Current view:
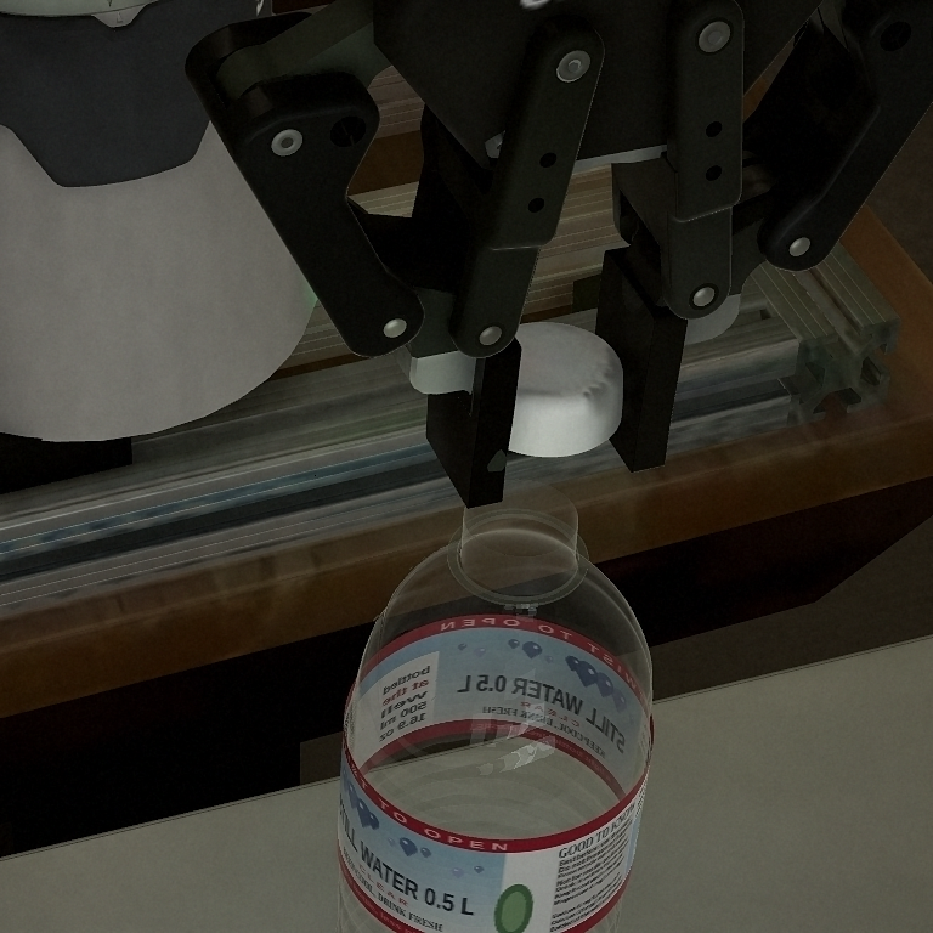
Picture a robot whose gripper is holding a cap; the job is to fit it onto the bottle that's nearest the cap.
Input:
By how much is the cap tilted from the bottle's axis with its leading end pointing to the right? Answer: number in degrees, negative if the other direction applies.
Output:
1
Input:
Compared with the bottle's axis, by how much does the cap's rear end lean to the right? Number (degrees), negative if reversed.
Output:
-1
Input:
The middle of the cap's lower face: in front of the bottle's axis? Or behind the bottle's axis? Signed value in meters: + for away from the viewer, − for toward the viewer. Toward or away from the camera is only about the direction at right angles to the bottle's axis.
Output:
-0.0048
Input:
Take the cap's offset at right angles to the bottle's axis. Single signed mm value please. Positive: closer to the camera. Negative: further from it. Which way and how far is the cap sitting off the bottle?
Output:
4.8
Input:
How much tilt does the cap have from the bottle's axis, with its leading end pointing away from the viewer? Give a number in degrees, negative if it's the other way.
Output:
-3
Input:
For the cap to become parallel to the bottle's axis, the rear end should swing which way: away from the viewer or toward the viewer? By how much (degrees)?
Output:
3° toward
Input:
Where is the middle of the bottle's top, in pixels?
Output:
(520, 517)
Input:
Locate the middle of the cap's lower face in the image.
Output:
(545, 412)
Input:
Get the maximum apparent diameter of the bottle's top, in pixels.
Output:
116
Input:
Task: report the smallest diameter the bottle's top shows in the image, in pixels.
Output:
77
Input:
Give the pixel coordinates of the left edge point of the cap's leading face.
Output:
(468, 407)
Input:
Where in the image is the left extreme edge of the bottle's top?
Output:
(462, 512)
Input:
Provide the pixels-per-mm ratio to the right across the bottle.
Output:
5.2
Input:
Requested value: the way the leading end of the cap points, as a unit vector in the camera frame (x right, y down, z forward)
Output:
[-0.03, 0.79, 0.61]
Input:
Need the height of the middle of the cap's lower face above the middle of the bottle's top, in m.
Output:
0.0310
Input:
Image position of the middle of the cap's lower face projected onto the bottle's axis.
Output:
(530, 394)
